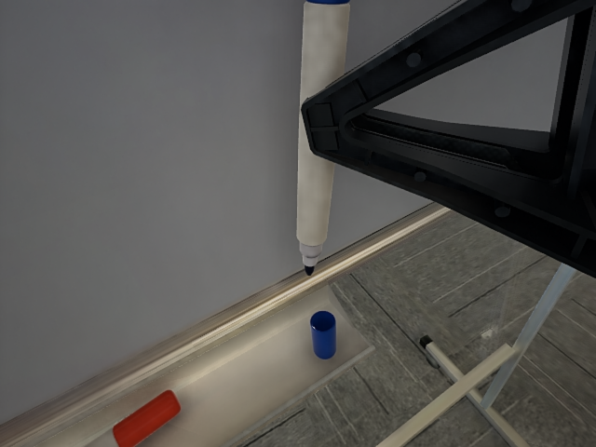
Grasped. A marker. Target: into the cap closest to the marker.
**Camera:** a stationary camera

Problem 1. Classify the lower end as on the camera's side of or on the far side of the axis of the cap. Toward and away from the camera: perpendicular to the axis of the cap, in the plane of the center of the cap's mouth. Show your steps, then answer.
Lower end at x=309, y=274, cap at x=322, y=321
Gap along the axis ≈ 18.8 mm
Pushed straight in, it lands at x=311, y=303
Its miss has a component of 18.4 px away from the camera
Scale that way ≈ 2.02 px/mm
Offset = 18.4 / 2.02 = 9.1 mm
Final answer: Far side
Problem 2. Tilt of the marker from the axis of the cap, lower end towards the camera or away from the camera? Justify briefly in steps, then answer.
If it were straight, the marker would be seen about 41° from end-on
It's seen about 43° from end-on
Its tail end leans 43 - 41 = 2° away from the camera, so its lower end points towards the camera
Final answer: Towards
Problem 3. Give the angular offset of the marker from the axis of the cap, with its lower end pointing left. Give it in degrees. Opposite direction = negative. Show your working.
Lower end at x=309, y=274
50 mm back along its center line: x=316, y=162
If it were straight, that would be at x=299, y=165
The difference has a component of 17.1 px right
At about 3.32 px/mm, that's 17.1 / 3.32 = 5.2 mm
Its tail end leans asin(5.2 / 50) = 6° that way, so its lower end points left
Final answer: +6
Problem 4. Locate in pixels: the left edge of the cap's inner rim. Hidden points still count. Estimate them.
x=311, y=321
